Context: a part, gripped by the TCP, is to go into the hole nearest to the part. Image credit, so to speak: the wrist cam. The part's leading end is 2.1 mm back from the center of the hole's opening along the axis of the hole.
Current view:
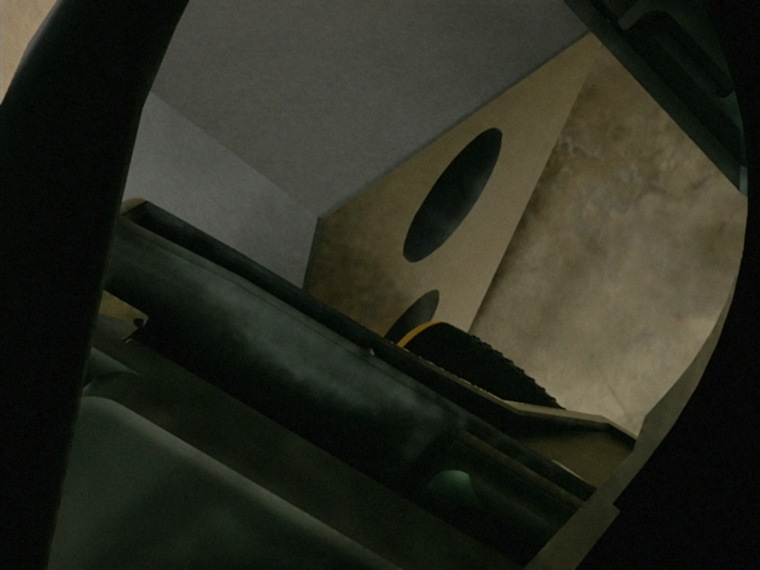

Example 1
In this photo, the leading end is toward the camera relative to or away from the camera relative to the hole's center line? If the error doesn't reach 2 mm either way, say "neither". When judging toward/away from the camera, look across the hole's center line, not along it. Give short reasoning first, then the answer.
Leading end at [407, 347], hole at [399, 343]
Gap along the axis ≈ 2.1 mm
Pushed straight in, it lands at [400, 342]
Its miss has a component of 0.2 px away from the camera
Scale that way ≈ 0.98 px/mm
Offset = 0.2 / 0.98 = 0.2 mm
Final answer: neither
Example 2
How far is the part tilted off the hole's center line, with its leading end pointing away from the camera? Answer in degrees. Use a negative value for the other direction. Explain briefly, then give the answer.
If it were straight, the part would be seen about 77° from end-on
It's seen about 65° from end-on
Its back end leans 77 - 65 = 12° toward the camera, so its leading end points away from the camera
Final answer: +12
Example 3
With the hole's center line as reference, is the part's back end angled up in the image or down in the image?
down
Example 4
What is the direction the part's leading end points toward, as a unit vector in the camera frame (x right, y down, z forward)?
[-0.64, -0.60, 0.48]
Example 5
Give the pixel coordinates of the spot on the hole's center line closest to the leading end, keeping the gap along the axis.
[406, 348]
